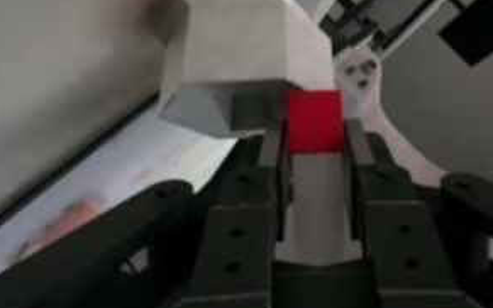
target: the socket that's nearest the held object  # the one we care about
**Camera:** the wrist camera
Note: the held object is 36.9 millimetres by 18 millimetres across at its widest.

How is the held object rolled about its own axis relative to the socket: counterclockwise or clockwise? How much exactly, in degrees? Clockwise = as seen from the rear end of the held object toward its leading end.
clockwise, 2.2°
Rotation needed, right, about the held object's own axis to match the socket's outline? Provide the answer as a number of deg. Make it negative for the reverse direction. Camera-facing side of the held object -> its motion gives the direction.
-2.2
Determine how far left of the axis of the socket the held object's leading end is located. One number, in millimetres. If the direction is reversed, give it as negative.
-24.1
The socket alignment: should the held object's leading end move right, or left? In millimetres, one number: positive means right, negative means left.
-24.1
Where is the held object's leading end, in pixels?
(312, 110)
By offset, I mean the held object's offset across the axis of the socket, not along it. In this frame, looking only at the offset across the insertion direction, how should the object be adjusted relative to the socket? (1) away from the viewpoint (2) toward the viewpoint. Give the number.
1
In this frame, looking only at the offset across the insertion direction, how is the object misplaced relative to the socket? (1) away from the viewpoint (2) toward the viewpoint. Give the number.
2
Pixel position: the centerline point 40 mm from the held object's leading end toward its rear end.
(317, 229)
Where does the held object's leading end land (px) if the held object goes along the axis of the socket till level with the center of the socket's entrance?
(312, 106)
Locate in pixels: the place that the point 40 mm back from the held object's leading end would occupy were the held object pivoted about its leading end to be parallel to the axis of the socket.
(319, 229)
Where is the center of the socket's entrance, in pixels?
(247, 113)
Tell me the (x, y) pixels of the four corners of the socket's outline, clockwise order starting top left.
(210, 95), (267, 92), (276, 128), (230, 131)
